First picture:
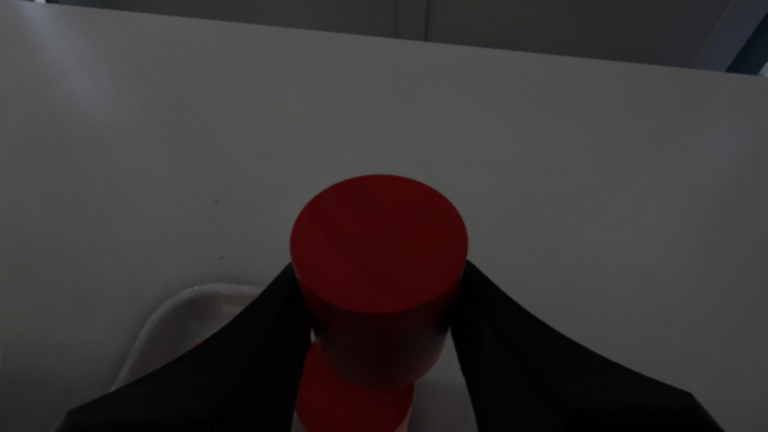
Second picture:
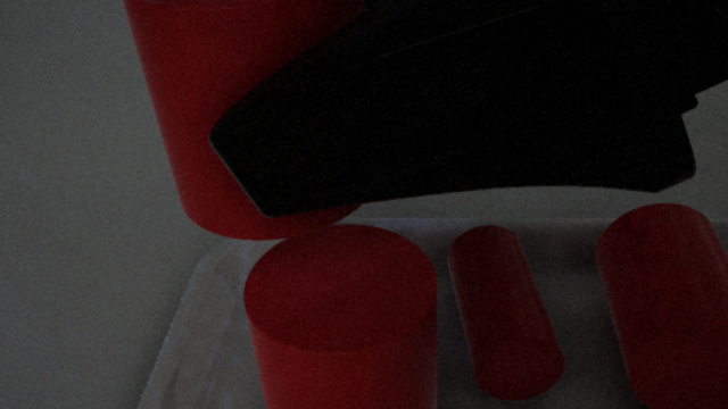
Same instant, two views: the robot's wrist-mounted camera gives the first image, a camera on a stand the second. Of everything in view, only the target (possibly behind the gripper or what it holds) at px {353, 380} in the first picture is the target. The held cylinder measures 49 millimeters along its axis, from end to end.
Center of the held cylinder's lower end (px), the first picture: [381, 323]
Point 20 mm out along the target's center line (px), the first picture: [349, 360]
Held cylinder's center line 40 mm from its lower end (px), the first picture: [379, 254]
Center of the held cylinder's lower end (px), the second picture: [280, 179]
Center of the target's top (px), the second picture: [340, 281]
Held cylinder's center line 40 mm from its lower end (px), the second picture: [248, 9]
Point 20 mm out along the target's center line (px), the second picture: [332, 212]
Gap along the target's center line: 22.5 mm
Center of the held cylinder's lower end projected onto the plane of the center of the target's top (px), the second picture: [291, 255]
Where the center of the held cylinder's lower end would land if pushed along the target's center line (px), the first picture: [381, 348]
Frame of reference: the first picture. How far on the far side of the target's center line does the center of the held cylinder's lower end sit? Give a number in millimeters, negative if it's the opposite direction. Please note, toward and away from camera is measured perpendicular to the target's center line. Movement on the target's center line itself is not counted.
10.6
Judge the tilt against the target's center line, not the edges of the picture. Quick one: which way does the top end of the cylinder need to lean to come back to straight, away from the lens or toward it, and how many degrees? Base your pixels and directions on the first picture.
Toward the lens, 2°
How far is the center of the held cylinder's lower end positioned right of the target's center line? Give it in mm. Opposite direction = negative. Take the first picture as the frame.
11.8
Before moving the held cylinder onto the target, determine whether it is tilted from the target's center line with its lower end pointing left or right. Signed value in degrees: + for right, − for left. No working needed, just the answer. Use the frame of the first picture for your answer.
0
